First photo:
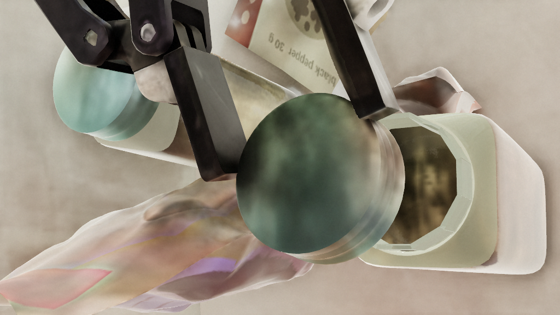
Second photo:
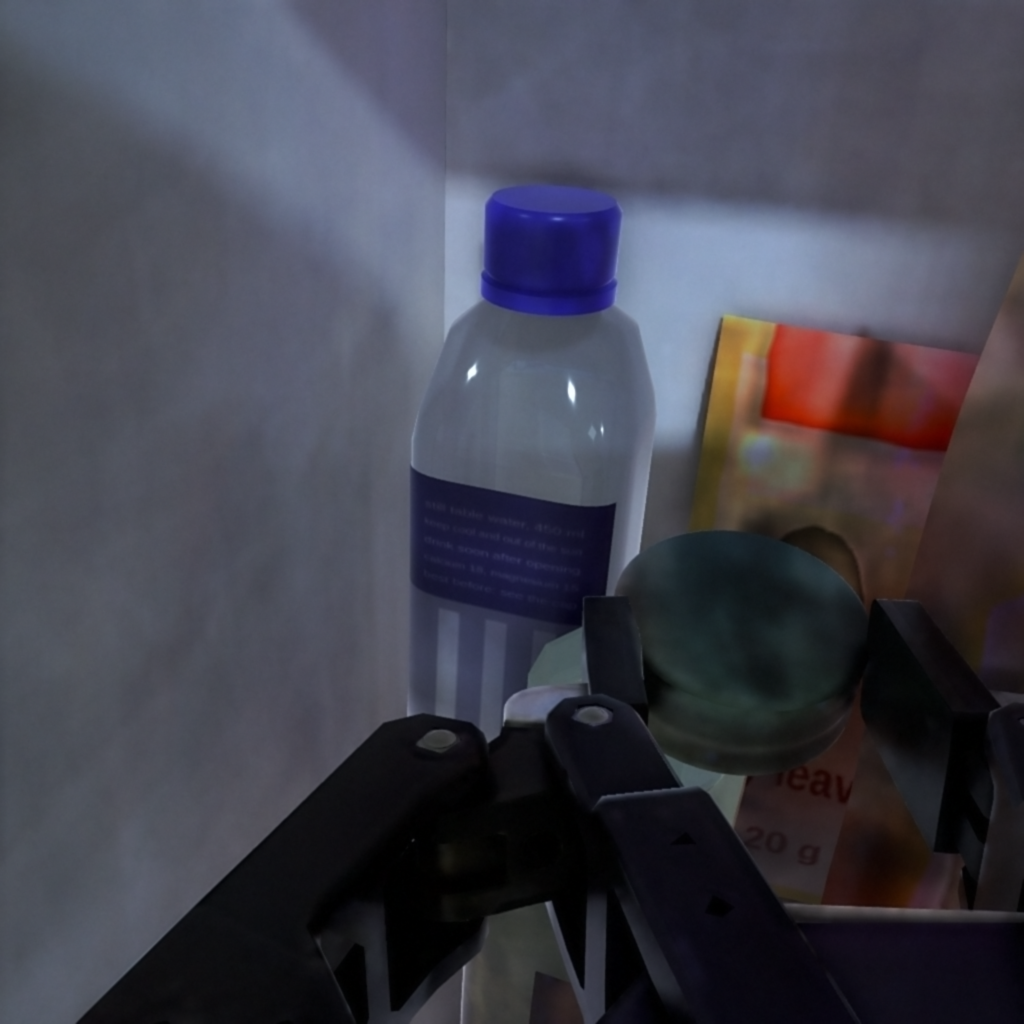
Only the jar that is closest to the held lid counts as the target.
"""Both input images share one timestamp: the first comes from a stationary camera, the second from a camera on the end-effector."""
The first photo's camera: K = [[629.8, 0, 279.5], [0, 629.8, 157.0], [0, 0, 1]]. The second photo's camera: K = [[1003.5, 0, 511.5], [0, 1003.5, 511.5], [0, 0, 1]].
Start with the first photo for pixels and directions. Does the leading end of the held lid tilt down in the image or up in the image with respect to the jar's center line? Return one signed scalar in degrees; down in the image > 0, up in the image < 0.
7

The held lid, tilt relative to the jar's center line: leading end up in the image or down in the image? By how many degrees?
7° down

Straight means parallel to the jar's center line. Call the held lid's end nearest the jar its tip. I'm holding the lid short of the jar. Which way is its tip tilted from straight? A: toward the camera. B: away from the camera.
A

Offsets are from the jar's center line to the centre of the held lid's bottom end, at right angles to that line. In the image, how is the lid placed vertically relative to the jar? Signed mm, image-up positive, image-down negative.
-6.7 mm

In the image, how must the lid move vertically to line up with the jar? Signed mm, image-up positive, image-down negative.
+6.7 mm

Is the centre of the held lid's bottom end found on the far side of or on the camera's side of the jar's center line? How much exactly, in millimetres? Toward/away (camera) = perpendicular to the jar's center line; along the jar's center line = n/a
14.6 mm to the far side
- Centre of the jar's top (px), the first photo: (393, 180)
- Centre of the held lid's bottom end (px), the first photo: (330, 184)
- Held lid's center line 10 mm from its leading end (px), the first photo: (313, 175)
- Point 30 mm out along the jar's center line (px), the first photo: (351, 164)
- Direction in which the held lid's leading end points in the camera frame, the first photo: [0.52, 0.30, 0.80]
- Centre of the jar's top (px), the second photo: (633, 684)
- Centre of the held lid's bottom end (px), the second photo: (725, 673)
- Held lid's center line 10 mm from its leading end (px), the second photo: (734, 633)
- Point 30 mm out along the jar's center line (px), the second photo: (650, 546)
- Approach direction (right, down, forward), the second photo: [-0.04, 0.87, 0.49]
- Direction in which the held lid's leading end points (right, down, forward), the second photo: [-0.03, 0.79, 0.62]
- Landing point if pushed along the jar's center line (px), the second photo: (719, 702)
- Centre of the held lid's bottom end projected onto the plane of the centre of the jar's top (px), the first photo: (340, 187)
